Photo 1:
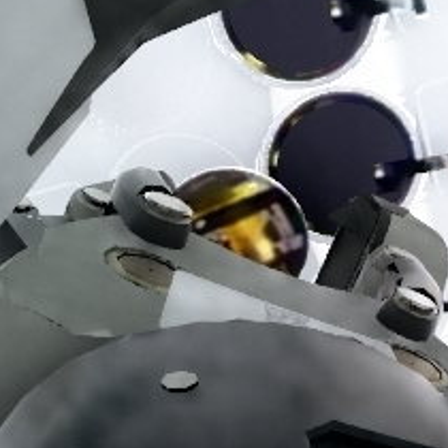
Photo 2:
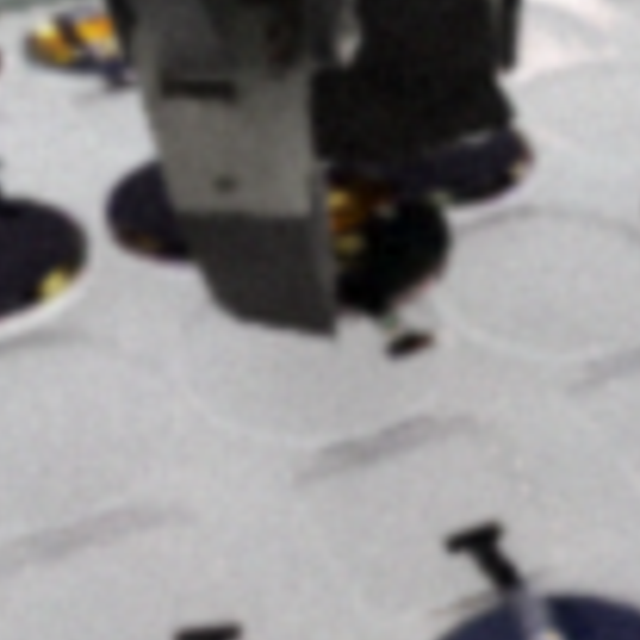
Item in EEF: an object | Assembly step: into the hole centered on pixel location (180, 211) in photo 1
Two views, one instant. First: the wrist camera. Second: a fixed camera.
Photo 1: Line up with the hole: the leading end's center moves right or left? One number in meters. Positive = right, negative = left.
-0.0175
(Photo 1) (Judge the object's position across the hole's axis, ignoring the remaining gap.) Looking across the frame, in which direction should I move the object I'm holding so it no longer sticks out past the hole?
To the left.
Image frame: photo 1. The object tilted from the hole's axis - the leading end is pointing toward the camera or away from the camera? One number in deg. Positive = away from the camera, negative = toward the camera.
-1
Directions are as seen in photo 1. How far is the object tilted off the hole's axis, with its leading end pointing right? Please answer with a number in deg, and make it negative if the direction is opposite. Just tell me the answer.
1
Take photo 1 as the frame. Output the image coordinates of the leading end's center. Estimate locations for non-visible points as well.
[231, 239]
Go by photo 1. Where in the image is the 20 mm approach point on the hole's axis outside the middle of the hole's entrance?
[168, 235]
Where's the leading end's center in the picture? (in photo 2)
[327, 245]
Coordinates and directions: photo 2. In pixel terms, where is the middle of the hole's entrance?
[312, 343]
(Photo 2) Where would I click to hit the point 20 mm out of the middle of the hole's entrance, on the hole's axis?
[309, 251]
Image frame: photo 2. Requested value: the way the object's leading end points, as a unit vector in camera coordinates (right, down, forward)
[-0.06, 0.84, 0.54]
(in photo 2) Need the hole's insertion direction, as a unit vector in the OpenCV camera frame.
[-0.03, 0.85, 0.52]
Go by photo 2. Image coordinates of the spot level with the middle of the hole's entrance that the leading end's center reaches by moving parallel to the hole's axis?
[328, 286]
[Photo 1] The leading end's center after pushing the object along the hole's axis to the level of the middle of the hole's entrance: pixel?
[234, 228]
